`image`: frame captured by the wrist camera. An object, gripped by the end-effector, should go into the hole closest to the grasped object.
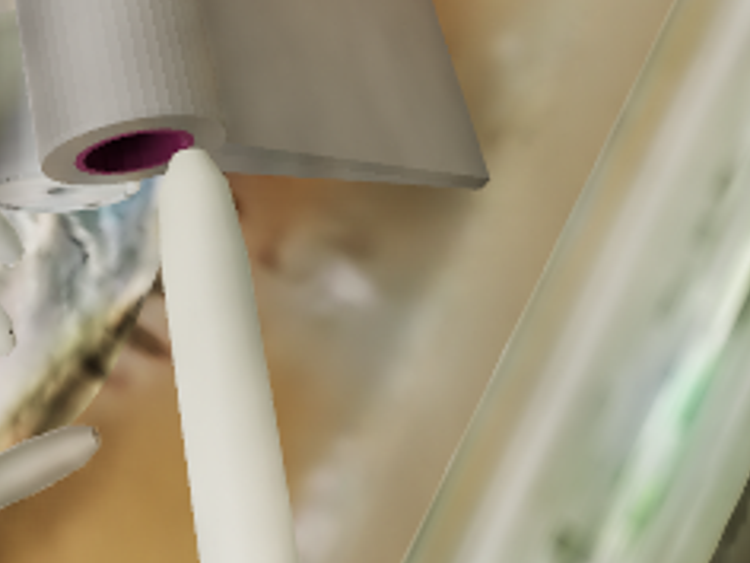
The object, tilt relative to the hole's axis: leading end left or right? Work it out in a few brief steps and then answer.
Leading end at [188, 149]
20 mm back along its center line: [232, 444]
If it were straight, that would be at [249, 442]
The difference has a component of 16.8 px left
At about 15.93 px/mm, that's 16.8 / 15.93 = 1.1 mm
Its rear end leans asin(1.1 / 20) = 3° that way, so its leading end points right
So: right

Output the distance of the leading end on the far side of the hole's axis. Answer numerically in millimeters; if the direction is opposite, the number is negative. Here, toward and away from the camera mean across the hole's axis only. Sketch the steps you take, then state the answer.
Leading end at [188, 149], hole at [135, 152]
Gap along the axis ≈ 2.7 mm
Pushed straight in, it lands at [181, 115]
Its miss has a component of 27.0 px closer to the camera
Scale that way ≈ 4.56 px/mm
Offset = 27.0 / 4.56 = 5.9 mm
So: -5.9

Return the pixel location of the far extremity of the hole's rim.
[139, 168]

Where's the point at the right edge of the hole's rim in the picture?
[186, 141]

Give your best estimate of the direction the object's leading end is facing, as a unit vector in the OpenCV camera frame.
[-0.18, -0.86, 0.47]

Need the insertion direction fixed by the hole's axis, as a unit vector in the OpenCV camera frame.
[-0.23, -0.88, 0.41]

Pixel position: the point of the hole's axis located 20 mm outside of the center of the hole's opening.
[185, 422]

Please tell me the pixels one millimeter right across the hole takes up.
13.2
